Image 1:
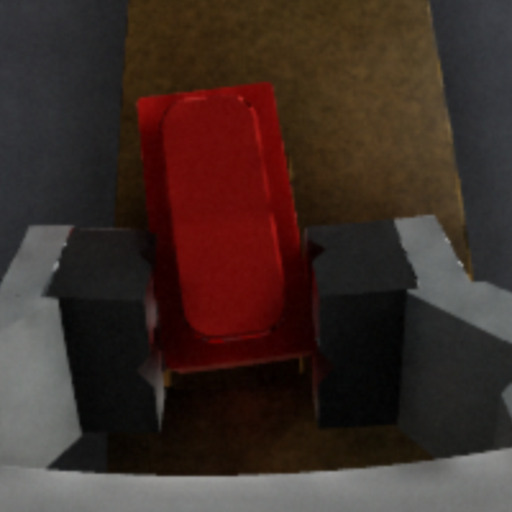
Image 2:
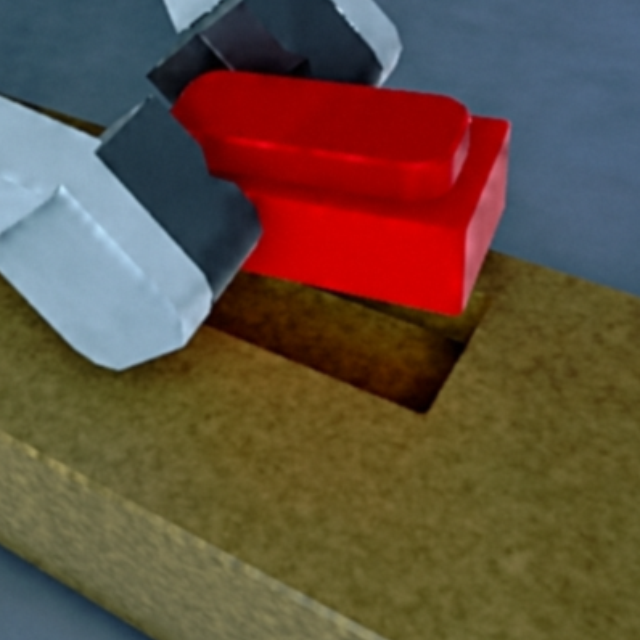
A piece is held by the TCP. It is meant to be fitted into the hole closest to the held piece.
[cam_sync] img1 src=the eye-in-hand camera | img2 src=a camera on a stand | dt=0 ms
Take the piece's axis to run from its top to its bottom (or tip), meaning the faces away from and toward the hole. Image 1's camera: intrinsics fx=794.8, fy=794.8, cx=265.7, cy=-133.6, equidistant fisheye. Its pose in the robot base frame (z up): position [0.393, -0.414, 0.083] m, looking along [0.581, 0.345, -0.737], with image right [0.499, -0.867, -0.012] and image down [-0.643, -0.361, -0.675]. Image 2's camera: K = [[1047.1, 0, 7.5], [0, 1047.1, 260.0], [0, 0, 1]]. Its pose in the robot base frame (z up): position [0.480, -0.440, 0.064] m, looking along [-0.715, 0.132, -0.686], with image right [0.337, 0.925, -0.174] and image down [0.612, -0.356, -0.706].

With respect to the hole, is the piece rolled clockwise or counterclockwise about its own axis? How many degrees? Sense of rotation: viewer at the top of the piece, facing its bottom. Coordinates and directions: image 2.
7° counterclockwise
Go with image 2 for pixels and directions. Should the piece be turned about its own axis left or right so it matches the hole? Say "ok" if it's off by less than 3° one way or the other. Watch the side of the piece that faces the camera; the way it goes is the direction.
Left
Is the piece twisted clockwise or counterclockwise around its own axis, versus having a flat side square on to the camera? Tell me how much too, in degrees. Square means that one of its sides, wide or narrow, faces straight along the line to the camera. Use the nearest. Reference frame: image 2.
22° clockwise
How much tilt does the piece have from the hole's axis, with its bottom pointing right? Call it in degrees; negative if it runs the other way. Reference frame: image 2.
4
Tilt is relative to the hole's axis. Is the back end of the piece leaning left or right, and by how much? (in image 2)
Left, 4°
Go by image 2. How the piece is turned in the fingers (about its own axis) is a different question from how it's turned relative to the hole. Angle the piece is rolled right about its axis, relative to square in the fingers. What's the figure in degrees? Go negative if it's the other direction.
6
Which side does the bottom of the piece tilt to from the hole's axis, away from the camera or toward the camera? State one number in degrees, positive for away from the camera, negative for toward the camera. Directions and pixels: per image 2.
-1
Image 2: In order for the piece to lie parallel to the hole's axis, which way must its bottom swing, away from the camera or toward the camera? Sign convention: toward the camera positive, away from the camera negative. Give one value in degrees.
-1
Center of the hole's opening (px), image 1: [229, 266]
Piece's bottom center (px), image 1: [225, 238]
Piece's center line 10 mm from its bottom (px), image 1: [221, 220]
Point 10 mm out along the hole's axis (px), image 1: [225, 246]
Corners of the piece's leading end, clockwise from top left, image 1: [146, 125], [271, 109], [315, 355], [174, 373]
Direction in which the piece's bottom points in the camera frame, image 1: [0.00, 0.62, 0.79]
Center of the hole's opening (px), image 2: [307, 296]
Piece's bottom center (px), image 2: [317, 226]
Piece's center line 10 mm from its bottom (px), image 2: [312, 148]
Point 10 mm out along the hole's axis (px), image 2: [309, 229]
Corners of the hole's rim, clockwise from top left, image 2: [214, 202], [494, 297], [425, 416], [134, 295]
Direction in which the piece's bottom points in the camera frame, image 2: [0.24, 0.72, 0.65]
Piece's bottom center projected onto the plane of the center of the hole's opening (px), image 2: [314, 300]
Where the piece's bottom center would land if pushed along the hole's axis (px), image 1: [230, 259]
